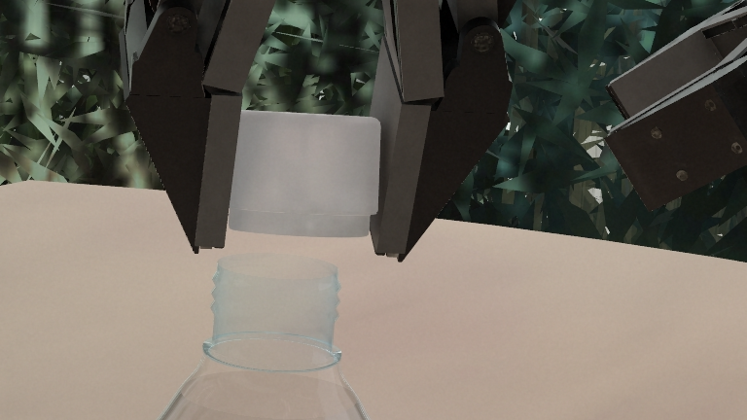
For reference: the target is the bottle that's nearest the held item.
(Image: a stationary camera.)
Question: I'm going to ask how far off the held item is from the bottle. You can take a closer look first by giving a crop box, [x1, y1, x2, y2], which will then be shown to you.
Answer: [150, 60, 420, 330]
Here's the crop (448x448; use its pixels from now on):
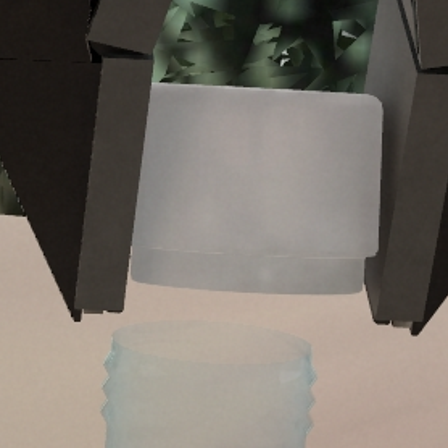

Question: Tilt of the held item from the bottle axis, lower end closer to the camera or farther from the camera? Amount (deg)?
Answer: closer, 8 degrees
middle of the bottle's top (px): [210, 358]
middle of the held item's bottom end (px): [246, 285]
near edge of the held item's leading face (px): [246, 292]
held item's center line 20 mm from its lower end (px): [255, 125]
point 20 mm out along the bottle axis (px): [220, 200]
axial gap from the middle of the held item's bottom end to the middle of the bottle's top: 9.4 mm
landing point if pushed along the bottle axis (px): [241, 359]
